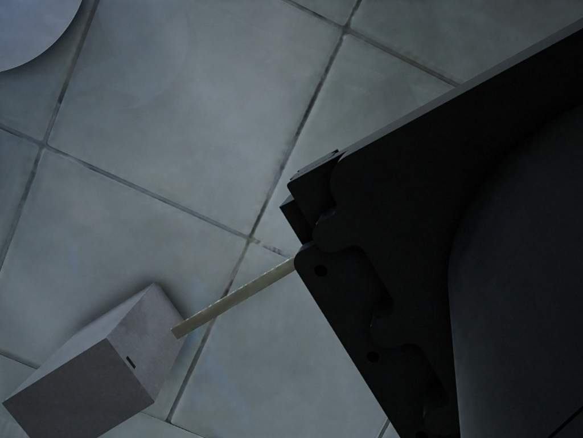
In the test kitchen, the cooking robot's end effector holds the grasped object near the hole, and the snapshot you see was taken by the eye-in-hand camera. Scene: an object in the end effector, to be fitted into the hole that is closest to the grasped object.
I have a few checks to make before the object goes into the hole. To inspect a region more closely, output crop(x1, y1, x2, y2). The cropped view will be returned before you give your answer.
crop(90, 260, 250, 420)
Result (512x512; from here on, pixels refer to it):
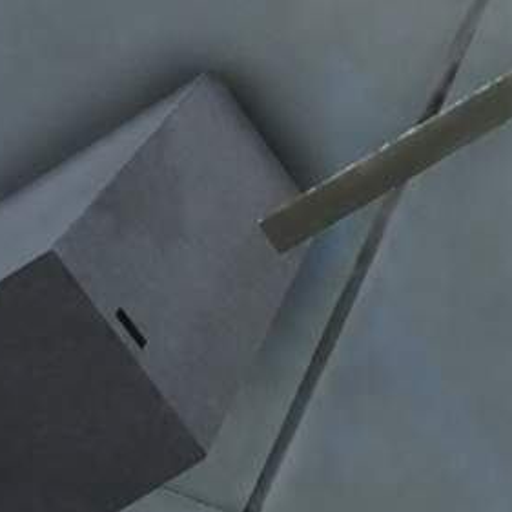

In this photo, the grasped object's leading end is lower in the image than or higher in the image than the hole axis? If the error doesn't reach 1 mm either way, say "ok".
ok

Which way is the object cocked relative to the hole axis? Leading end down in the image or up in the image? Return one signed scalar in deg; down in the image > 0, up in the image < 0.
-1.1

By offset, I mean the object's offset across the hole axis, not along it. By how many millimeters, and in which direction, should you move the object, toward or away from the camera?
1.9 mm toward the camera

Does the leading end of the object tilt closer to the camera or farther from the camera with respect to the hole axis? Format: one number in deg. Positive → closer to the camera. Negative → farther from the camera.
1.5

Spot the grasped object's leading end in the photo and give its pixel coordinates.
x=269, y=237

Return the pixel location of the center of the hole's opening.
x=131, y=328

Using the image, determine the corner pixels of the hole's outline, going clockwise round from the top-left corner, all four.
x=120, y=306, x=147, y=342, x=141, y=350, x=114, y=314

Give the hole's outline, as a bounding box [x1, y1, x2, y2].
[114, 306, 147, 350]

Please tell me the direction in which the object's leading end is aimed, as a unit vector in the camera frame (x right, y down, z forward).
[-0.86, 0.51, 0.05]

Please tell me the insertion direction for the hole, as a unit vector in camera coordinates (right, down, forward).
[-0.84, 0.53, 0.08]

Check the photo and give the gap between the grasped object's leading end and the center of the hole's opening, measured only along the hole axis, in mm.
19.7 mm

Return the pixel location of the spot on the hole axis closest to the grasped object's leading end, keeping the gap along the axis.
x=266, y=244

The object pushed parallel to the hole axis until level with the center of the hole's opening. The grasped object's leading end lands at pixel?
x=136, y=320
